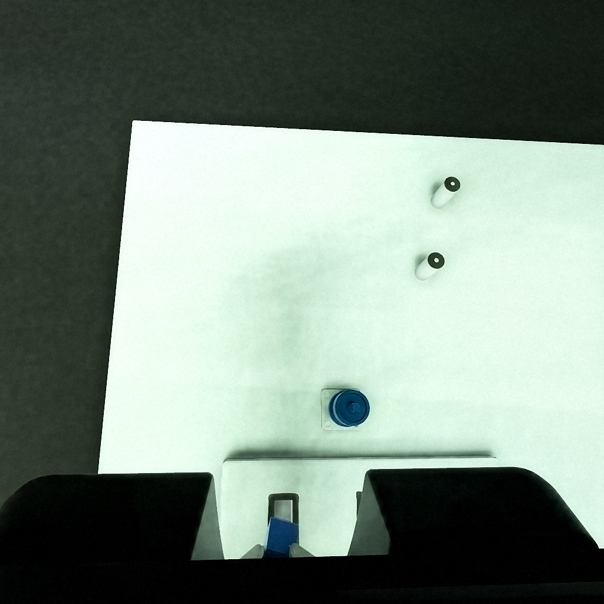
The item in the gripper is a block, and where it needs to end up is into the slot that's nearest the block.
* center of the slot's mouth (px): (283, 526)
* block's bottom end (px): (275, 546)
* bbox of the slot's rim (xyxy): [273, 499, 293, 553]
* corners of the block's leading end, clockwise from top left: (273, 516), (291, 521), (277, 577), (258, 572)
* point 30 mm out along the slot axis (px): (288, 546)
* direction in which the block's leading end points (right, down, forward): [-0.07, 0.24, 0.97]
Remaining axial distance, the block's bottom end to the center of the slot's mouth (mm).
Unclear when looking along the axis: roughly 2 to 23 mm. A side view would settle it.
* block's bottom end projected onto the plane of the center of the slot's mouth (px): (273, 533)
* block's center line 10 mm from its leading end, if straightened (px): (276, 554)
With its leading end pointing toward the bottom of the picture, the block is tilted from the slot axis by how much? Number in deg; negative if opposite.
-0.4
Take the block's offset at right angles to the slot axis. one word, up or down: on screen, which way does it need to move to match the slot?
up
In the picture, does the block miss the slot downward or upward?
It misses downward in the picture.
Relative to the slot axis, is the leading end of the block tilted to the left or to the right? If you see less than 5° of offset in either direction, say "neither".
neither
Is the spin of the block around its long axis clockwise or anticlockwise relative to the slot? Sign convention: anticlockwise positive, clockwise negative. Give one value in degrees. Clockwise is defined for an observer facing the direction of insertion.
-15.4
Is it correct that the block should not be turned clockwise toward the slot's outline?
Yes
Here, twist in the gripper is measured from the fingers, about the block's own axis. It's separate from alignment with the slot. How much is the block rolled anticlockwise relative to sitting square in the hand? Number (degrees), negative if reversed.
-15.8
